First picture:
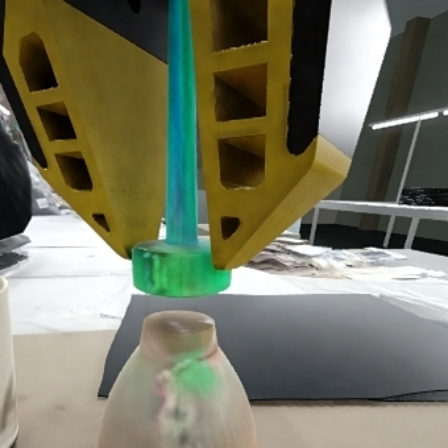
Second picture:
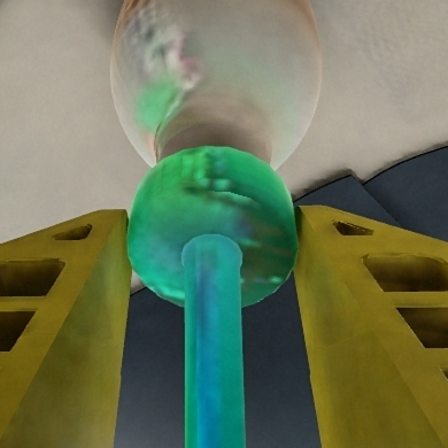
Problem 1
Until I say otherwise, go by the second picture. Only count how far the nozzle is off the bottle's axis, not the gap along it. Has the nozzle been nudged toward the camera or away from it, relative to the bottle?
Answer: Away from it
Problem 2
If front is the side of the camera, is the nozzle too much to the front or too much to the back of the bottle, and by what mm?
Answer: Too much to the back, 2 mm.
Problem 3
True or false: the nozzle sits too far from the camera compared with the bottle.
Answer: True
